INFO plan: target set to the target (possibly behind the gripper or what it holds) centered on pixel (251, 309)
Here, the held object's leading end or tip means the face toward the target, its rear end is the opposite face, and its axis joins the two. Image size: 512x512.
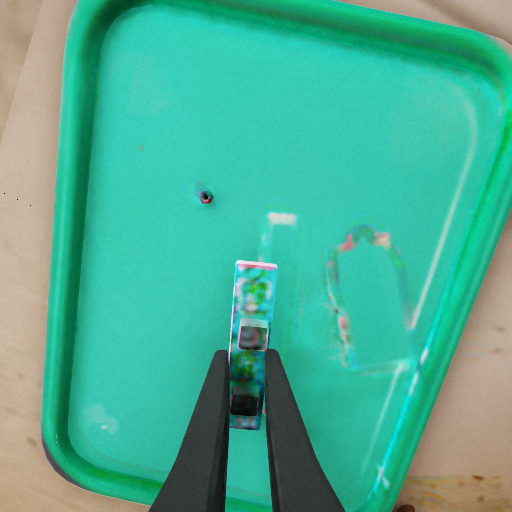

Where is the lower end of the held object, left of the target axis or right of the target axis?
Right

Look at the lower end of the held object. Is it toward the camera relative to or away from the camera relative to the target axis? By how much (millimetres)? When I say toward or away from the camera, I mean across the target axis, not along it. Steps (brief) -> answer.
Leading end at (249, 350), target at (251, 309)
Gap along the axis ≈ 17.1 mm
Pushed straight in, it lands at (252, 326)
Its miss has a component of 16.6 px away from the camera
Scale that way ≈ 2.66 px/mm
Offset = 16.6 / 2.66 = 6.2 mm
=> Away, 6.2 mm

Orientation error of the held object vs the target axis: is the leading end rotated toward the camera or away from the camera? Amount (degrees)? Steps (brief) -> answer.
Leading end at (249, 350)
10 mm back along its center line: (249, 371)
If it were straight, that would be at (246, 369)
The difference has a component of 2.4 px away from the camera
At about 3.27 px/mm, that's 2.4 / 3.27 = 0.7 mm
Its rear end leans asin(0.7 / 10) = 4° that way, so its leading end points toward the camera
=> Toward, 4°
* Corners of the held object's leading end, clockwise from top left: (235, 260), (278, 263), (259, 425), (223, 424)
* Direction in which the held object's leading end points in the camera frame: [-0.02, -0.31, 0.95]
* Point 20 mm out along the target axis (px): (246, 335)
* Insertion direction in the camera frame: [0.06, -0.23, 0.97]
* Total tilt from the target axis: 7°
